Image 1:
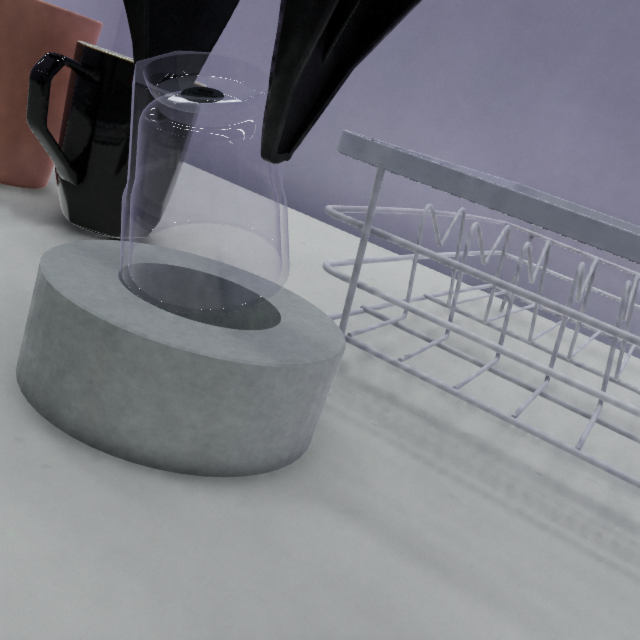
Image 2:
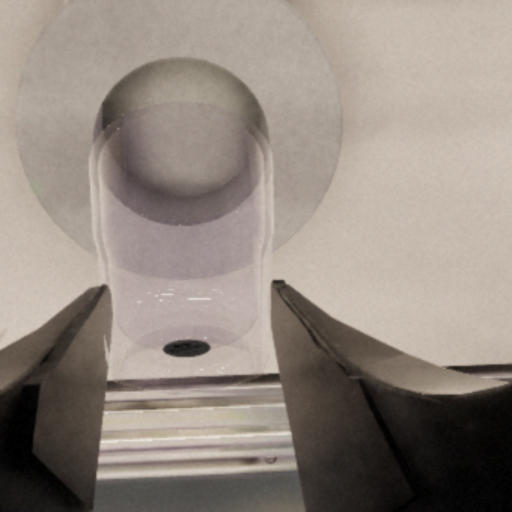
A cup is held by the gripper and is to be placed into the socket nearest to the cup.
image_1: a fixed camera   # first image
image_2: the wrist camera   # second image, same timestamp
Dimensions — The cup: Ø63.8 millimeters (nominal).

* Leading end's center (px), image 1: [206, 262]
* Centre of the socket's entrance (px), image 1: [202, 294]
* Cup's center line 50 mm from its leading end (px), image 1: [205, 139]
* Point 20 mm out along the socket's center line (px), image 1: [216, 246]
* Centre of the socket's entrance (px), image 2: [182, 149]
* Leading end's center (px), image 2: [182, 172]
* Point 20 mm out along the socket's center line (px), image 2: [182, 172]
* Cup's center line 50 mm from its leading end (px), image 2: [186, 299]
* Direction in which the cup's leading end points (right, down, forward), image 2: [-0.06, -0.86, 0.50]
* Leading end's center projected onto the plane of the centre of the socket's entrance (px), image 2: [181, 157]
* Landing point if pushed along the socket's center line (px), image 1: [197, 294]
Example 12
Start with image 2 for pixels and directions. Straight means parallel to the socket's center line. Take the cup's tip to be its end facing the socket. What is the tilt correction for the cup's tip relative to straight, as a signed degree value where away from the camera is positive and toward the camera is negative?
+25°
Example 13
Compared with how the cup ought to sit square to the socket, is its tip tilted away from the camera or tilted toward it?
Toward it
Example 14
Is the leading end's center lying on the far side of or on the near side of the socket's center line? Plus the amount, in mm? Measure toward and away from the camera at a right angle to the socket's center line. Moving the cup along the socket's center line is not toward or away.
Far side, 3.0 mm
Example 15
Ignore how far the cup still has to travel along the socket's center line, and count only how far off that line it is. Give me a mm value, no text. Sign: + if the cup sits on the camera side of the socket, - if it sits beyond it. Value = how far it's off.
-3.0
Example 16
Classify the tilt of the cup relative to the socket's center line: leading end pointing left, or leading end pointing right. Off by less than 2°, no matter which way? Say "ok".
ok
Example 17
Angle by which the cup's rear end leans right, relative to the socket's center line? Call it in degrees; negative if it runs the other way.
1
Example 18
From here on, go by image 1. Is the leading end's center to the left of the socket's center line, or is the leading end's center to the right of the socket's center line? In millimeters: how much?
Left, 1.9 mm
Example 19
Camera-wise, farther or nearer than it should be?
Nearer
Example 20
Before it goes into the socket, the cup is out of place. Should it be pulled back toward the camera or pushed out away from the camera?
Pushed out
